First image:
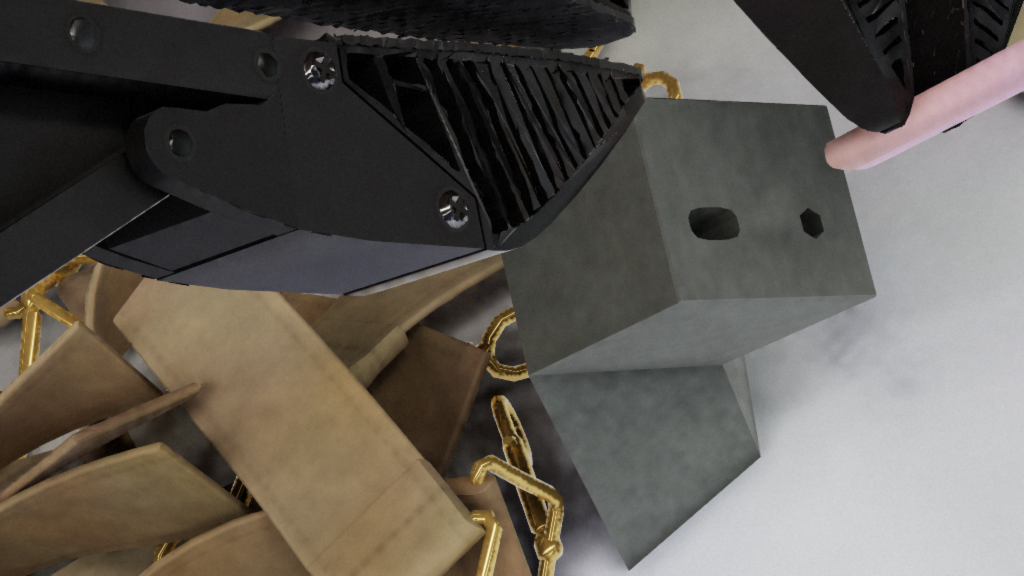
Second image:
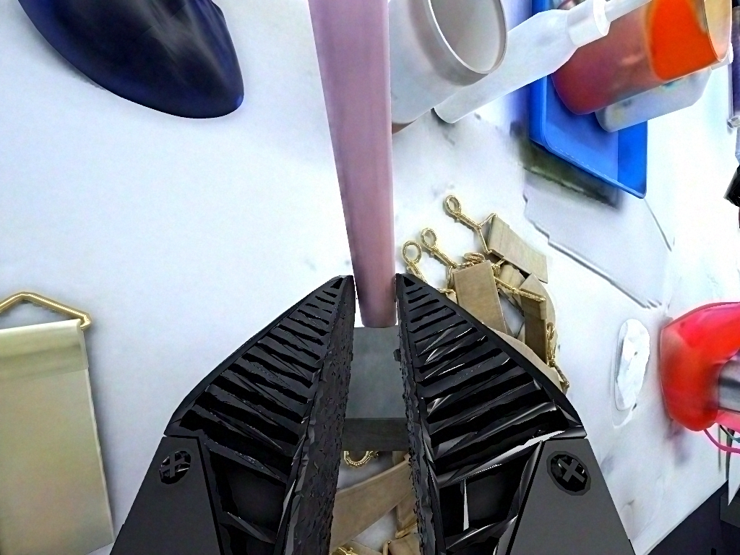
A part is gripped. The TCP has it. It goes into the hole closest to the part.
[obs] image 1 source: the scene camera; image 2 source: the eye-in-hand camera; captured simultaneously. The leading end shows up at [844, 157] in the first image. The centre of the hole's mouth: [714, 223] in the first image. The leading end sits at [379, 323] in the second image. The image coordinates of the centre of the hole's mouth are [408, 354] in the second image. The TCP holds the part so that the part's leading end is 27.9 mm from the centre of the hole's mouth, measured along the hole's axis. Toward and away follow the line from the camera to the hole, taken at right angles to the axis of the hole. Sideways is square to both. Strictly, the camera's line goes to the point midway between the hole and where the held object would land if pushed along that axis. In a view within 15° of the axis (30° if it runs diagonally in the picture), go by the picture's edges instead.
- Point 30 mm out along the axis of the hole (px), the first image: [825, 166]
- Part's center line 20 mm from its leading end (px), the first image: [918, 119]
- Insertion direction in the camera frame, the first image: [-0.59, 0.32, 0.74]
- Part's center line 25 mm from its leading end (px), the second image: [374, 273]
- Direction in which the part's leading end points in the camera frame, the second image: [0.08, 0.69, 0.72]
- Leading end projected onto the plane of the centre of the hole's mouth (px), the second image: [389, 360]
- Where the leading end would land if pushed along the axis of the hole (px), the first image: [741, 210]
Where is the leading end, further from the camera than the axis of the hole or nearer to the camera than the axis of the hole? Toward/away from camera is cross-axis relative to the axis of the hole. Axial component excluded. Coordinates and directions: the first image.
Further
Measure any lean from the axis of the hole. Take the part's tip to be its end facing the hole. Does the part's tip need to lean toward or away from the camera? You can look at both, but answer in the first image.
It needs to lean toward the camera.
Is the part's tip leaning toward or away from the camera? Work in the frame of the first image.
It's leaning away from the camera.
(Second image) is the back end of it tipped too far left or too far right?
right
